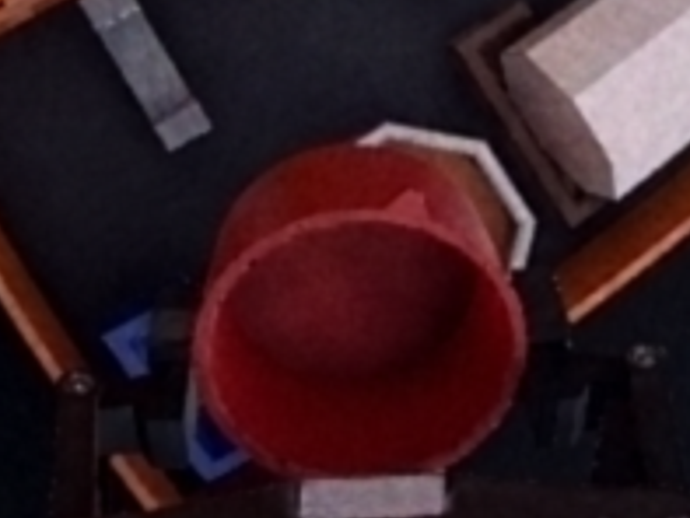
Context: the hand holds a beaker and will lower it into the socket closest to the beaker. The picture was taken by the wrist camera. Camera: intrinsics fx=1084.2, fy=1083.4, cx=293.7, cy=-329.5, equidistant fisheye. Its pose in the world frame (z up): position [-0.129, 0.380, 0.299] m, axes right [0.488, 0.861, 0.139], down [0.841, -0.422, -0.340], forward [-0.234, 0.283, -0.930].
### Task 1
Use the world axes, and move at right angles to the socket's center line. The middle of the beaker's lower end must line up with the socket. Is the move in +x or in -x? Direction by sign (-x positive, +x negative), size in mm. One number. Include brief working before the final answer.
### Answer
Move right ≈ 27.0 mm, along [0.49, 0.87, 0.00]
Move down in the image ≈ 8.6 mm, along [0.87, -0.49, 0.00]
x: 27.0 × 0.49 + 8.6 × 0.87 = 20.7 mm
So: -20.7

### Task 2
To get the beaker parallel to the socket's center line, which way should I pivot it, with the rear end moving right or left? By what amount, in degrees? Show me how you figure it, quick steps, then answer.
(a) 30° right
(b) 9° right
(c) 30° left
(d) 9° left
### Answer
Leading end at [352, 270]
30 mm back along its center line: [357, 329]
If it were straight, that would be at [384, 301]
The difference has a component of 26.1 px left
At about 5.56 px/mm, that's 26.1 / 5.56 = 4.7 mm
Its rear end leans asin(4.7 / 30) = 9° that way, so its leading end points right
So: b

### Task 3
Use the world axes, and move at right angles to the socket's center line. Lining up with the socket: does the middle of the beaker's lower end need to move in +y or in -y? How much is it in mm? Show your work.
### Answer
Move right ≈ 27.0 mm, along [0.49, 0.87, 0.00]
Move down in the image ≈ 8.6 mm, along [0.87, -0.49, 0.00]
y: 27.0 × 0.87 + 8.6 × -0.49 = 19.3 mm
So: +y, 19.3 mm

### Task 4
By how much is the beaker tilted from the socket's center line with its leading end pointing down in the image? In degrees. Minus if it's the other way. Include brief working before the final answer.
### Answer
Leading end at [352, 270]
30 mm back along its center line: [357, 329]
If it were straight, that would be at [384, 301]
The difference has a component of 27.5 px down in the image
At about 5.18 px/mm, that's 27.5 / 5.18 = 5.3 mm
Its rear end leans asin(5.3 / 30) = 10° that way, so its leading end points up in the image
So: -10

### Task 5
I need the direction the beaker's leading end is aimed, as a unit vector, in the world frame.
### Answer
[-0.08, 0.22, -0.97]

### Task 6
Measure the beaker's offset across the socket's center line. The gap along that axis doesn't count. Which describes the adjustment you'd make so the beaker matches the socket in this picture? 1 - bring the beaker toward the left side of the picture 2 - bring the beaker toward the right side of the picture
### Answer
2

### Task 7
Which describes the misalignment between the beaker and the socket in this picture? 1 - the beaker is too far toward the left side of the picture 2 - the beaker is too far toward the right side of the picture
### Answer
1

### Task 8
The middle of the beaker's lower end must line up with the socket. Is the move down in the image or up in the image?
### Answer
Down
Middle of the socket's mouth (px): [408, 251]
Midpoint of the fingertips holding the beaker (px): [356, 327]
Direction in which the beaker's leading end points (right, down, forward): [0.02, 0.17, 0.98]

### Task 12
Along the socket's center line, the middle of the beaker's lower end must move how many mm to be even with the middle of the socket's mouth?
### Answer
Can't tell exactly at this size: about 36 to 67 mm. A closer look would help.
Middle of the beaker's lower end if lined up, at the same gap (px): [479, 300]
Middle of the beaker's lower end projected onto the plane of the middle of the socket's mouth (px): [306, 225]
